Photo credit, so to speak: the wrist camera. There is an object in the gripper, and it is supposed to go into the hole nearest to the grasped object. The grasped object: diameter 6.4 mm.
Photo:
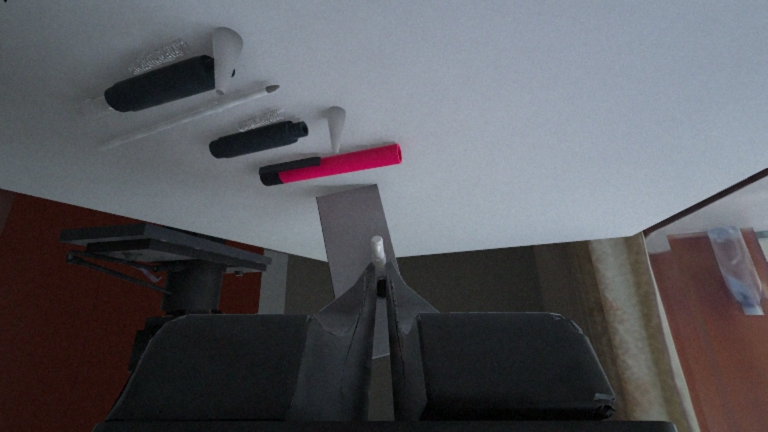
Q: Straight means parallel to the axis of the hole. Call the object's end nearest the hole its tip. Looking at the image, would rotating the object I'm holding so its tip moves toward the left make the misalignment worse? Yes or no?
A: No
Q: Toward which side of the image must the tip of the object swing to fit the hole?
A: Left
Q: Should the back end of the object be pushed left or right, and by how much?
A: Right, 3°
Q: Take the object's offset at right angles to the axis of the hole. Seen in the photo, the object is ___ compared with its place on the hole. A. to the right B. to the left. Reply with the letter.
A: B
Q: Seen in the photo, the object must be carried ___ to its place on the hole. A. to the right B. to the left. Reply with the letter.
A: A
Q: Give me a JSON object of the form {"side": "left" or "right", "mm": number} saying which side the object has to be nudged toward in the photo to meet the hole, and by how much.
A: {"side": "right", "mm": 0.9}
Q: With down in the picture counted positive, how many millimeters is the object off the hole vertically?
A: -8.0 mm
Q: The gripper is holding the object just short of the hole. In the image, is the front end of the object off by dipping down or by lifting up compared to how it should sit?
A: down
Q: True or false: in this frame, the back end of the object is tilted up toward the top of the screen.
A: True
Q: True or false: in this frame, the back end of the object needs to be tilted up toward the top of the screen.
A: False
